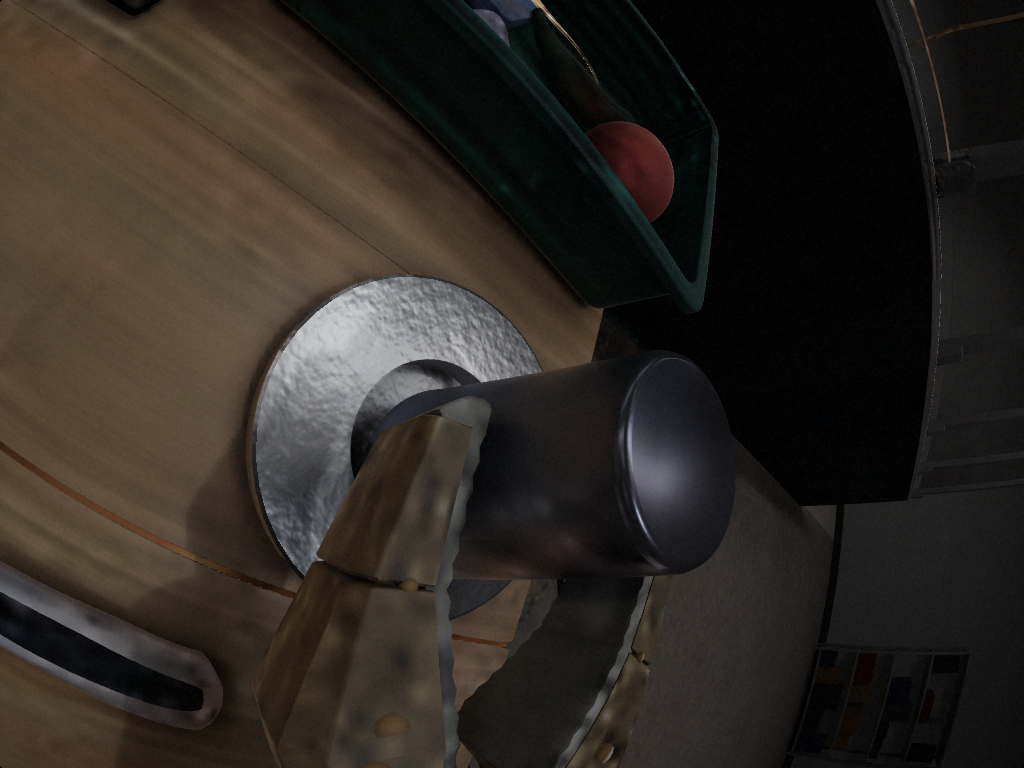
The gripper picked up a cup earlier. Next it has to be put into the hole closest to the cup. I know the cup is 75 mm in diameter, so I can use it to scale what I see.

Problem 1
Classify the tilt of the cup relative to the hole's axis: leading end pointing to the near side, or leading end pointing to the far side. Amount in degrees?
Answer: far side, 5.2°
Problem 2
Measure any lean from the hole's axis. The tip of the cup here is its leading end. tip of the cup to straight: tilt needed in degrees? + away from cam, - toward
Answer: -5.2°
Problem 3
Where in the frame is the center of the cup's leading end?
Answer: [452, 483]
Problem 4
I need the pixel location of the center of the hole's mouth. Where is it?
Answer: [437, 451]
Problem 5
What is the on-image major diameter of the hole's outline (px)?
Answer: 184 px
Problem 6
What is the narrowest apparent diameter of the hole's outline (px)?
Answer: 156 px
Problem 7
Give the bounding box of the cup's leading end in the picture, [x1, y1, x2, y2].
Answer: [360, 389, 527, 578]
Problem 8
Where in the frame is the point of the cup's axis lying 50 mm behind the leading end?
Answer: [534, 477]
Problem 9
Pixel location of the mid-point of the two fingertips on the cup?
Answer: [554, 467]
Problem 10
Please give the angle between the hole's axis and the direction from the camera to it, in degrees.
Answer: 31.9°
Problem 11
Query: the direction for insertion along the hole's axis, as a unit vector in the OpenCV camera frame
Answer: [-0.66, 0.11, 0.74]
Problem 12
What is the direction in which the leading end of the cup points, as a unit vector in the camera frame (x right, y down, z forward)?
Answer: [-0.60, 0.22, 0.77]
